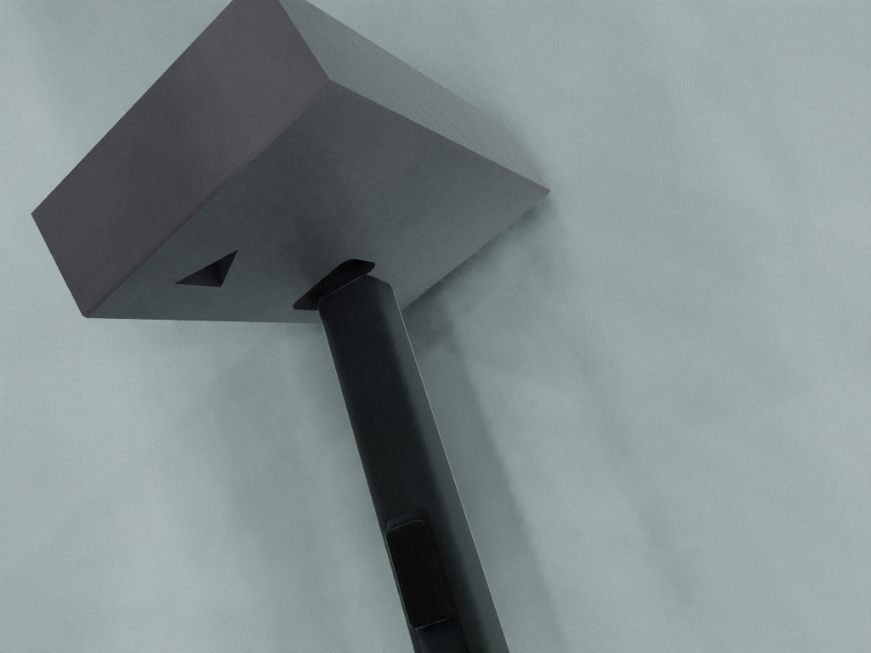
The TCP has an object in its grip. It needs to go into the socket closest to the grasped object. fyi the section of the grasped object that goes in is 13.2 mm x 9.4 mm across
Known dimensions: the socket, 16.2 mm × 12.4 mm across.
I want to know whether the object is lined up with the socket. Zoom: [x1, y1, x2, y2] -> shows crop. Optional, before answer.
[140, 100, 530, 490]
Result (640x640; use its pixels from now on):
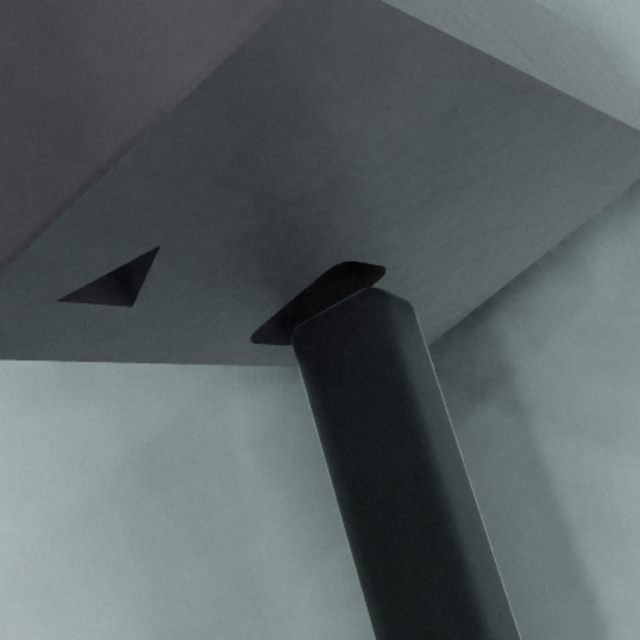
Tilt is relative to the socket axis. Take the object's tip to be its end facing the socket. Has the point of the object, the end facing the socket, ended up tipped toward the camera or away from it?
Away from it
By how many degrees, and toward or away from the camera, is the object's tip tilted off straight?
6.4 degrees, away from the camera.
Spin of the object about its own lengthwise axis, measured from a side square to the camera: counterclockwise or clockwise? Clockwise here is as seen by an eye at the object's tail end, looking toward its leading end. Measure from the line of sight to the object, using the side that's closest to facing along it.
Counterclockwise
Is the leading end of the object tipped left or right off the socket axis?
Right
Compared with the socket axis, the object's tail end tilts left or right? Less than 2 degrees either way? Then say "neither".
Left
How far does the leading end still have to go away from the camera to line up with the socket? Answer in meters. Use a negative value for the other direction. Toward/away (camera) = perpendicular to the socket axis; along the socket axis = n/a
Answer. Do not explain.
0.003
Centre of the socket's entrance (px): (318, 304)
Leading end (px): (348, 310)
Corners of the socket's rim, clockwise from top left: (240, 343), (340, 259), (394, 267), (299, 346)
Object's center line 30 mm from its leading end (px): (422, 555)
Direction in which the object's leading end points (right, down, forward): [-0.30, -0.88, 0.36]
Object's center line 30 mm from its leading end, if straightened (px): (483, 533)
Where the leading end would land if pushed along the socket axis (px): (333, 285)
